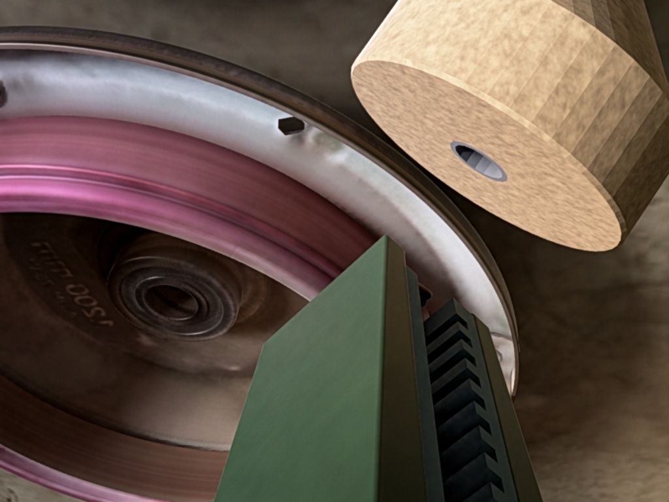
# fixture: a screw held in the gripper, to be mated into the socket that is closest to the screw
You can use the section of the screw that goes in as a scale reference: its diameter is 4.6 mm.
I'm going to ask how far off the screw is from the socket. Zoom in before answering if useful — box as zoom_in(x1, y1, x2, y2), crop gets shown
zoom_in(300, 60, 570, 330)
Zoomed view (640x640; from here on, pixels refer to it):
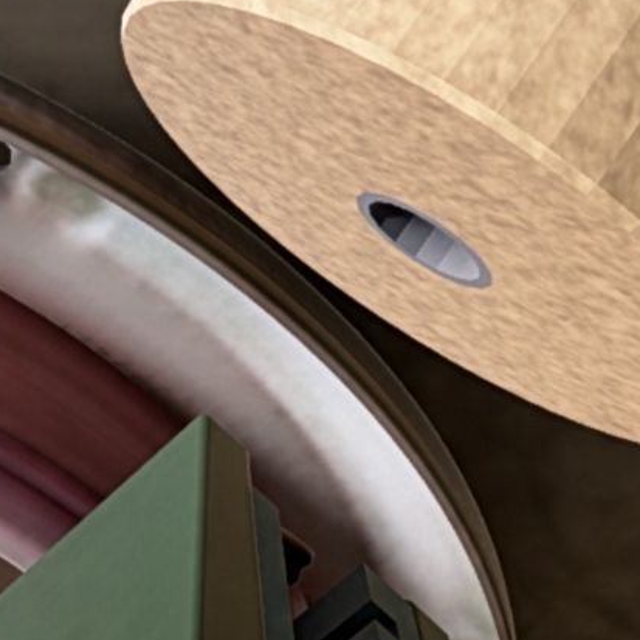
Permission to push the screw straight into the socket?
Not yet. Swing the screw's back end 2° to the near side, pivoting on its leading end. Shift the screw 2.9 mm left and 2.5 mm to the far side. Then guide it straight in.
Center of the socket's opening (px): (423, 241)
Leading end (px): (284, 531)
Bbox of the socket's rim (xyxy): [369, 201, 479, 280]
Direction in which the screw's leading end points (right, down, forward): [0.59, -0.81, 0.03]
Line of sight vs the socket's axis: 74°
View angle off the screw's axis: 86°
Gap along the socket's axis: 19.1 mm
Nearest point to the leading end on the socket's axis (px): (240, 506)
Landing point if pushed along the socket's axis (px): (472, 258)
